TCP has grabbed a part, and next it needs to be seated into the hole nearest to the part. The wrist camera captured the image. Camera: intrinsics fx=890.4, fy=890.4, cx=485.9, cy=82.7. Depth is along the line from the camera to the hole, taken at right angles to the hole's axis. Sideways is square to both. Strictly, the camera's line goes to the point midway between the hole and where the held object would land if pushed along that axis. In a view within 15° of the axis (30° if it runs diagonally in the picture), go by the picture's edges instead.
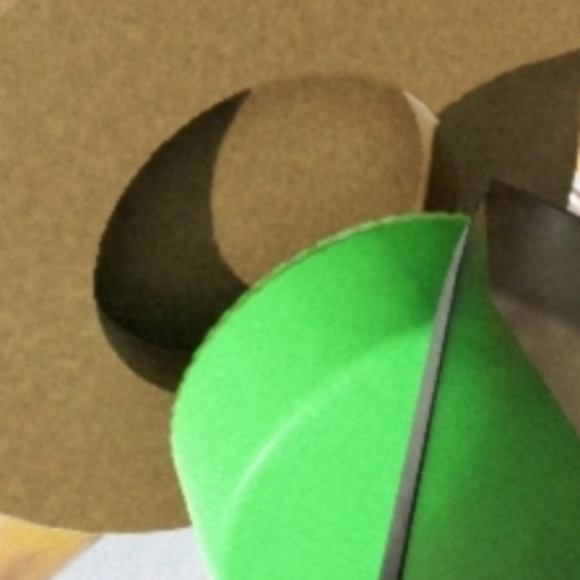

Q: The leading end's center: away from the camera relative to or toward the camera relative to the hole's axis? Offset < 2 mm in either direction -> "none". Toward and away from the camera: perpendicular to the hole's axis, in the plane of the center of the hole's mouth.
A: away
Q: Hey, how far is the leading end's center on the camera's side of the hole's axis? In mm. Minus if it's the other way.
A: -5.2
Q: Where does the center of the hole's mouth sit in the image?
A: [296, 245]
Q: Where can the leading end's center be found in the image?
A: [376, 378]
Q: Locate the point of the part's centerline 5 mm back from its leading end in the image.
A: [400, 422]
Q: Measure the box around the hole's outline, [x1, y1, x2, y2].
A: [94, 71, 457, 400]
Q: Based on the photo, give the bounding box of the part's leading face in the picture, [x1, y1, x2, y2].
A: [171, 212, 545, 525]
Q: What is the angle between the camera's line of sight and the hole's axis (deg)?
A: 42°
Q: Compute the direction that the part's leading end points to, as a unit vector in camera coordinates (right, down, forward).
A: [-0.47, -0.46, 0.76]
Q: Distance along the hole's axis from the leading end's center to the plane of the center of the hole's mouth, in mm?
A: 13.7 mm
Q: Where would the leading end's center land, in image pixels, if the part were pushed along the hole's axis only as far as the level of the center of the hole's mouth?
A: [311, 284]
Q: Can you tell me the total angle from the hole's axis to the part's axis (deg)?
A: 5°
